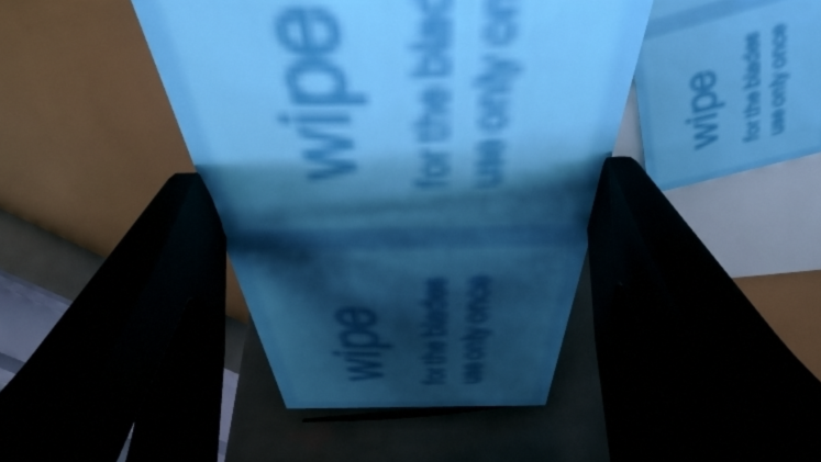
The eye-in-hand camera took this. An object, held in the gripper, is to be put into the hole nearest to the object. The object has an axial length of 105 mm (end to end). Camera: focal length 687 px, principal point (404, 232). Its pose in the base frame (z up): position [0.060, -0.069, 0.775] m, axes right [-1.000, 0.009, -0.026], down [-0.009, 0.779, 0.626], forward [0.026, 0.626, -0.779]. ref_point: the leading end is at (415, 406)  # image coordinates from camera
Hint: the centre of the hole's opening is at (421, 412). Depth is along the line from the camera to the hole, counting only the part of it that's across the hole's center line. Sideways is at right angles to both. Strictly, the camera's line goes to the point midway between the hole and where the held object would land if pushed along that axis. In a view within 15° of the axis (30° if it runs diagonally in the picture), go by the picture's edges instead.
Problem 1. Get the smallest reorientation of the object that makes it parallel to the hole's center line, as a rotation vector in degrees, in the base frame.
[-1, 2, 10]
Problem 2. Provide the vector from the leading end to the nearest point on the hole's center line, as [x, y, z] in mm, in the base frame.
[0.2, -0.4, -1.9]
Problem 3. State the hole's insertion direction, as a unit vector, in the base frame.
[-0.19, 0.96, -0.22]
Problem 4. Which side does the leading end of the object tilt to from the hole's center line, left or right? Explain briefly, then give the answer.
Leading end at (415, 406)
50 mm back along its center line: (406, 249)
If it were straight, that would be at (347, 259)
The difference has a component of 57.6 px right
At about 7.02 px/mm, that's 57.6 / 7.02 = 8.2 mm
Its tail end leans asin(8.2 / 50) = 9° that way, so its leading end points left
So: left
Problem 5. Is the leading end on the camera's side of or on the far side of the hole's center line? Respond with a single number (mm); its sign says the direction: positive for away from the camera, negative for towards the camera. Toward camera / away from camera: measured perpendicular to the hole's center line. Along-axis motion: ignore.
-1.9
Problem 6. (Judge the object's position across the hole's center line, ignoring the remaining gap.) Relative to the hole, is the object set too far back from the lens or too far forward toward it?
Too far forward toward the lens, 1.9 mm.
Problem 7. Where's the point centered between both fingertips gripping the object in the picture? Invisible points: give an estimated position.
(402, 191)
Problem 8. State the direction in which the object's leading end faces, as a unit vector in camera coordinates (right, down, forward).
[0.04, 0.64, 0.77]
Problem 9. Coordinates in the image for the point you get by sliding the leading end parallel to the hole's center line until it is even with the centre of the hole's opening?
(422, 421)
